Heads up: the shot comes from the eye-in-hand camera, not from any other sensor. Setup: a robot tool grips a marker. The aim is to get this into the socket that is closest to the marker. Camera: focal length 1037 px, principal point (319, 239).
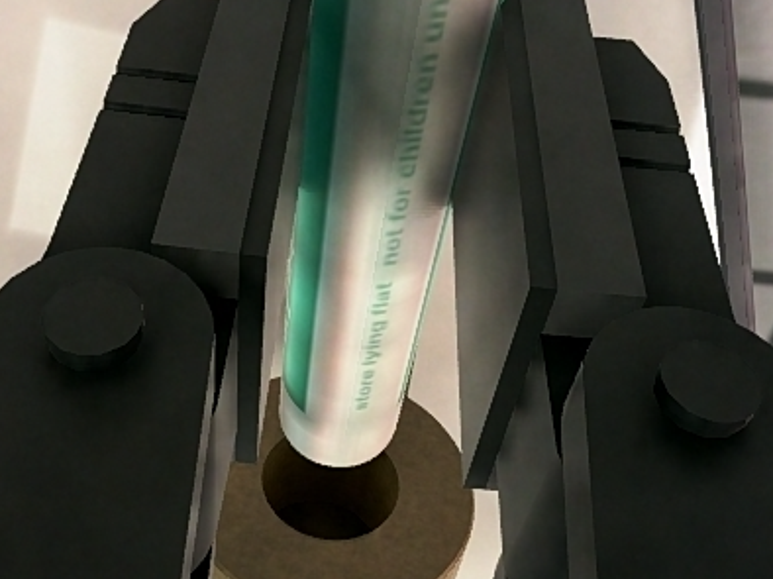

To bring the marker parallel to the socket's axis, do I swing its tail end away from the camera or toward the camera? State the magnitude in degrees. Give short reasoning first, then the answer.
If it were straight, the marker would be seen about 40° from end-on
It's seen about 30° from end-on
Its tail end leans 40 - 30 = 10° toward the camera, so its leading end points away from the camera
=> away, 10°
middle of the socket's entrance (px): (330, 480)
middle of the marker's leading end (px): (337, 417)
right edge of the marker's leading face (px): (395, 427)
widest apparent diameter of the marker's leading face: 117 px
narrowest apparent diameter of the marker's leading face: 103 px
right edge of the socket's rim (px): (399, 492)
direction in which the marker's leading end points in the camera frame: [-0.07, 0.63, 0.77]
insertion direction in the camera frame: [-0.10, 0.75, 0.65]
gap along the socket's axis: 13.5 mm
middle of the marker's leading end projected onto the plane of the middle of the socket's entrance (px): (326, 481)
